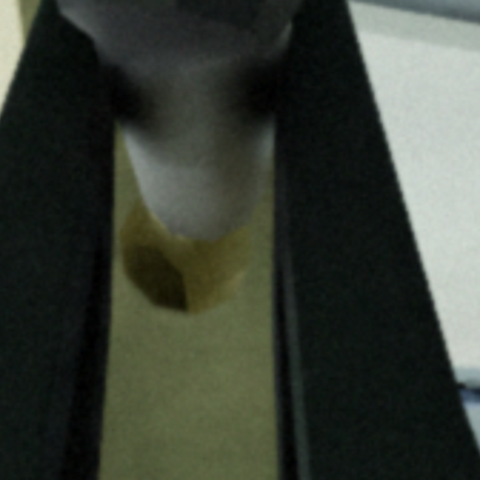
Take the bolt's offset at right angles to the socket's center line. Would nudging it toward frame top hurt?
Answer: Yes

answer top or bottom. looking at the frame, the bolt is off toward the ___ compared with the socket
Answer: top

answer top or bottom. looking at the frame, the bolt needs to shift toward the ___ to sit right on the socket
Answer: bottom

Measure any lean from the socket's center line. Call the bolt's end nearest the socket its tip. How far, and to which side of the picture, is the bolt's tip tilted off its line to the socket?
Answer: 13° to the right

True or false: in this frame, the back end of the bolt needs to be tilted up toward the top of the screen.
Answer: True

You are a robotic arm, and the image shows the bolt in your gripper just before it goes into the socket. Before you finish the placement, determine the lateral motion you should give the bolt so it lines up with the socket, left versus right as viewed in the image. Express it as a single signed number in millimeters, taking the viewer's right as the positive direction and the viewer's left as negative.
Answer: +2.2 mm

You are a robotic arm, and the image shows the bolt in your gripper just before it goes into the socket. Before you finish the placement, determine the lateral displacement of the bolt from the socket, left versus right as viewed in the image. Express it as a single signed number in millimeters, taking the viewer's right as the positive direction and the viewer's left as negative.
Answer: -2.2 mm
